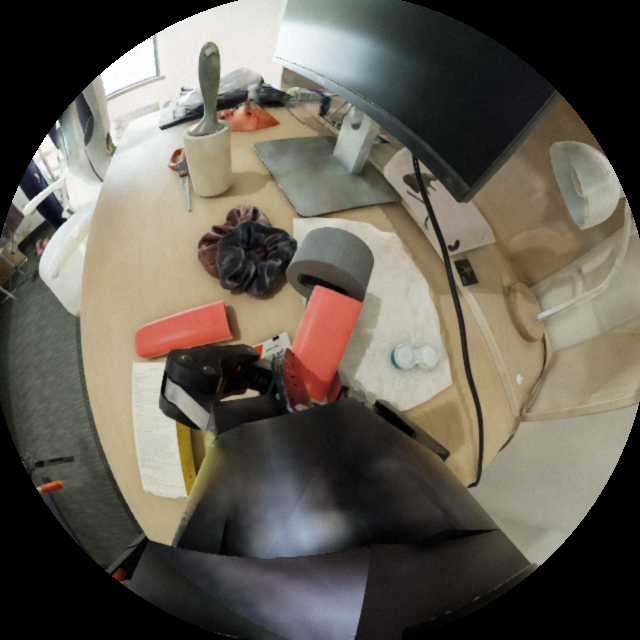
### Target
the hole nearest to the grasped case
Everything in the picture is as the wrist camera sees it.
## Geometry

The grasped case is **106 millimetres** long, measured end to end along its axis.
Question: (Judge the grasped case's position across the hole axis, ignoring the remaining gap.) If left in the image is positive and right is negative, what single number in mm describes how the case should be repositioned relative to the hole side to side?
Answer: +14 mm

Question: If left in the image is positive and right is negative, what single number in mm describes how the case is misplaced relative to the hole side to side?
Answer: -14 mm

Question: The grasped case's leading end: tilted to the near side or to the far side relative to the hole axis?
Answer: near side

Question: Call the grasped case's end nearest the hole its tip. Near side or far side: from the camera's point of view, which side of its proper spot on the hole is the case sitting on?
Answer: Near side

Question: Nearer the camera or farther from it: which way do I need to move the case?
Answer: Farther from it.

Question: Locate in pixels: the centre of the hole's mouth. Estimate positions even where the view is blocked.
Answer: (324, 287)

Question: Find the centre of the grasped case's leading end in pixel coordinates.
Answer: (339, 295)

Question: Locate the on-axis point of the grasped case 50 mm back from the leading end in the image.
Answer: (316, 354)

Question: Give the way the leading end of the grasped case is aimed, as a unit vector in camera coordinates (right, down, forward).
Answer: [0.37, -0.91, 0.16]

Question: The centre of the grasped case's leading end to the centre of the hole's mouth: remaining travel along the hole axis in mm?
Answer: 5 mm

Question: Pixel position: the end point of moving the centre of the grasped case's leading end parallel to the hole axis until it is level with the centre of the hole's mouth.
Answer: (340, 291)

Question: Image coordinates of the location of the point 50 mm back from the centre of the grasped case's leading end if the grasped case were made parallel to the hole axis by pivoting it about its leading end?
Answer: (318, 352)

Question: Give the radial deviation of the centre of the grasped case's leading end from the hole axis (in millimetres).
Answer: 15 mm
